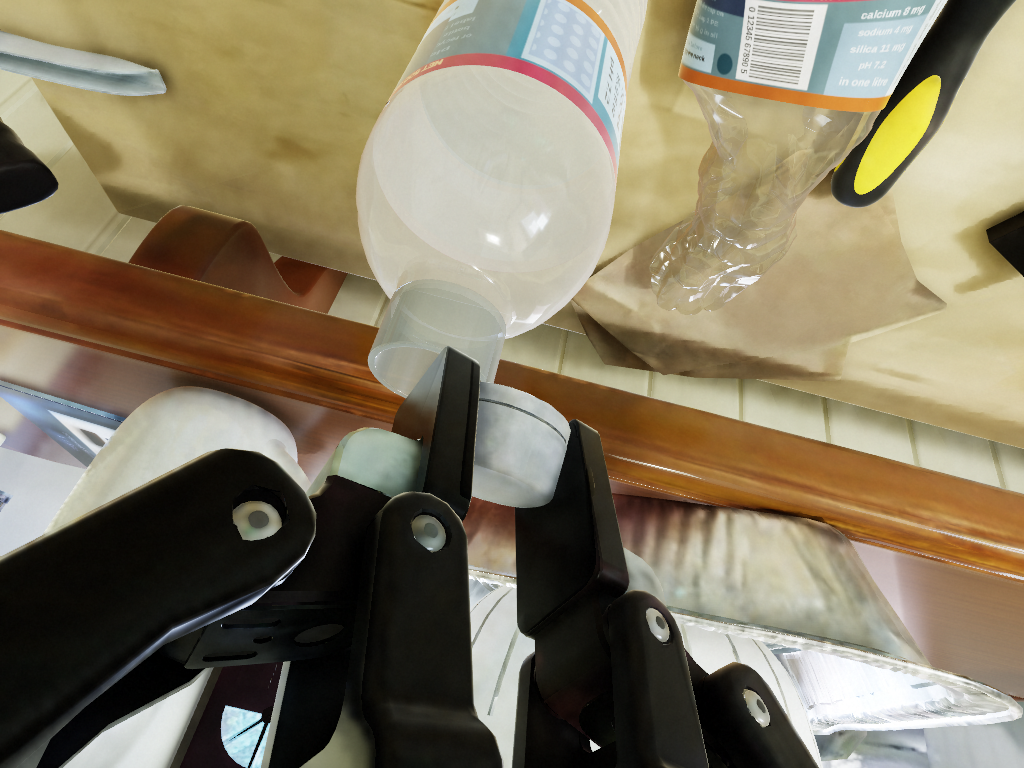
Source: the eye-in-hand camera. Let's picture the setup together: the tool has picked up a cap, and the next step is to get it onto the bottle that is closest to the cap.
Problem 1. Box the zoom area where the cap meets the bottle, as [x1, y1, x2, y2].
[270, 150, 700, 580]
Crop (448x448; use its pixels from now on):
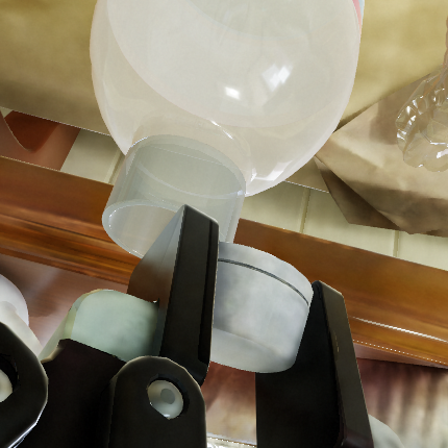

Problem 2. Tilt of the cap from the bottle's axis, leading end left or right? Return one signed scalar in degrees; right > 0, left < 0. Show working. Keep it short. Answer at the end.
Leading end at (246, 275)
10 mm back along its center line: (231, 322)
If it were straight, that would be at (235, 322)
The difference has a component of 3.4 px left
At about 5.36 px/mm, that's 3.4 / 5.36 = 0.6 mm
Its rear end leans asin(0.6 / 10) = 3° that way, so its leading end points right
So: 3

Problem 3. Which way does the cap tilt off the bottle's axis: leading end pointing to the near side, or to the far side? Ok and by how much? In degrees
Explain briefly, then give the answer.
If it were straight, the cap would be seen about 63° from end-on
It's seen about 67° from end-on
Its rear end leans 67 - 63 = 4° to the far side, so its leading end points to the near side
So: Near side, 4 degrees

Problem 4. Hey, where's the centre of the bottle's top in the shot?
(165, 239)

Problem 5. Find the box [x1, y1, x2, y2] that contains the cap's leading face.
[181, 239, 313, 305]

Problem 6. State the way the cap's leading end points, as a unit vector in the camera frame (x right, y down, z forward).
[0.27, -0.86, 0.44]

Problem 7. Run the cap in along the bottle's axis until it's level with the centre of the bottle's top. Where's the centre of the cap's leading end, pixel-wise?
(250, 259)
